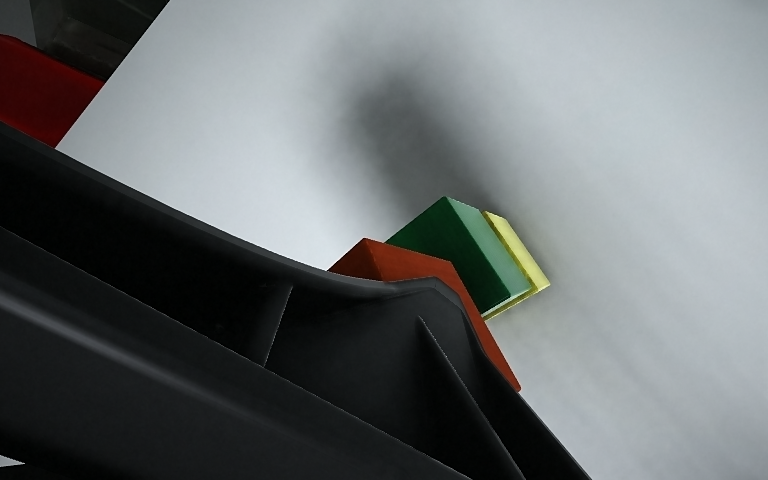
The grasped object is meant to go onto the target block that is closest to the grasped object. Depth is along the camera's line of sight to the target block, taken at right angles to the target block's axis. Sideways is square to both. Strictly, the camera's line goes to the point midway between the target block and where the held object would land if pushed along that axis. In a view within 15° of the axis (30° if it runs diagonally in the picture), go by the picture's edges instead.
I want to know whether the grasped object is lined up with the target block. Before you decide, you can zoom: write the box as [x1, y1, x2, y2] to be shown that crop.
[200, 50, 630, 480]
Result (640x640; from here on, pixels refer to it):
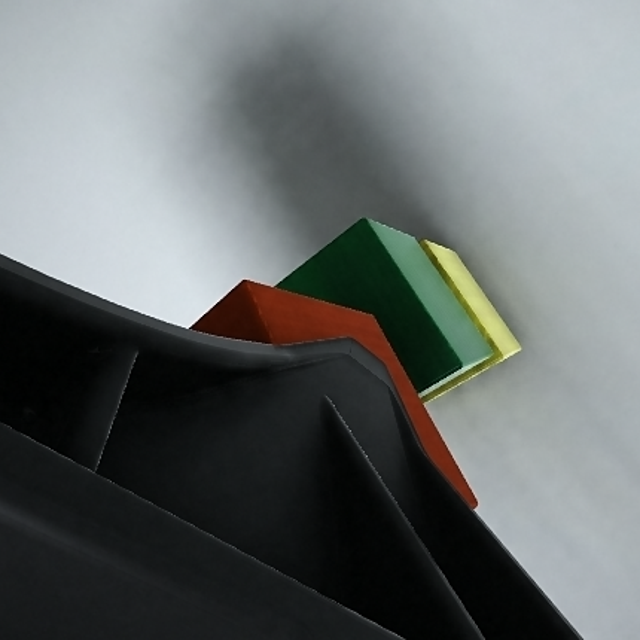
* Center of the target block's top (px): [340, 335]
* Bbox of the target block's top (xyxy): [240, 214, 465, 453]
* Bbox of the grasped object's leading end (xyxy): [244, 313, 481, 589]
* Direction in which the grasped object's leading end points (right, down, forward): [0.63, 0.18, 0.76]
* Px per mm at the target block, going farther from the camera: 3.2
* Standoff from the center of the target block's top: 17.9 mm
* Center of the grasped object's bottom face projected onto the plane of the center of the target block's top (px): [369, 436]
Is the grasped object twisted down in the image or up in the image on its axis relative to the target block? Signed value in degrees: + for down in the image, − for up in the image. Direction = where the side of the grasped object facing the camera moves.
-1
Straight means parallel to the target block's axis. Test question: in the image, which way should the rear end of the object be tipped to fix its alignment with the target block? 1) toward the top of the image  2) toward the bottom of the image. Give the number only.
2
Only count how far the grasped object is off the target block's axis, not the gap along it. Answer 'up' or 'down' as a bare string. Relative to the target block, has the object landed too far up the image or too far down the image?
down
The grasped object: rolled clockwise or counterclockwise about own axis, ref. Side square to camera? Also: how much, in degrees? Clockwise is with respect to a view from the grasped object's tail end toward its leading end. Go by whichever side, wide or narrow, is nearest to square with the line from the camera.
22 degrees counterclockwise
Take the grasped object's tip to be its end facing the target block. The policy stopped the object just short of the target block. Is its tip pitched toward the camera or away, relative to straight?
Its tip is pitched toward the camera.
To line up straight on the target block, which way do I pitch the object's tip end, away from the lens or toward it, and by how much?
Away from the lens, 6°
